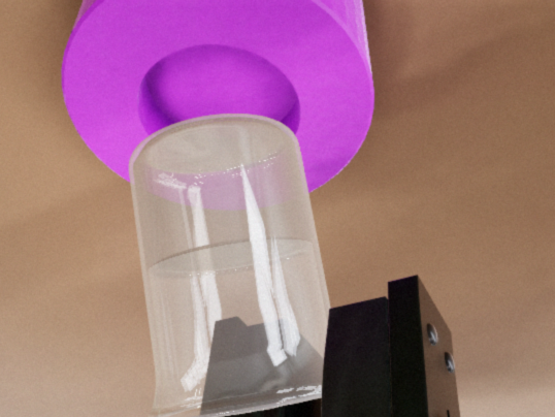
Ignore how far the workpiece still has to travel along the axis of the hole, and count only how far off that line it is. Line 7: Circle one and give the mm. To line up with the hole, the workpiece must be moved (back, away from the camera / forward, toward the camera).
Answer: Back, away from the camera, 2.1 mm
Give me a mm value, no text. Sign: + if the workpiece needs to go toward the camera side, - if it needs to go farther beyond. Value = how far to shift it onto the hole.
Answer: -2.1
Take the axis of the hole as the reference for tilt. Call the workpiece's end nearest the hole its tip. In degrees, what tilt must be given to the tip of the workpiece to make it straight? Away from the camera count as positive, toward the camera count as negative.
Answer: +23°
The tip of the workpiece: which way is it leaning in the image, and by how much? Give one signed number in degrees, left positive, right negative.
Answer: 14°
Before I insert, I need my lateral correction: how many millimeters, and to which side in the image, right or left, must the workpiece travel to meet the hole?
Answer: 0.8 mm, right
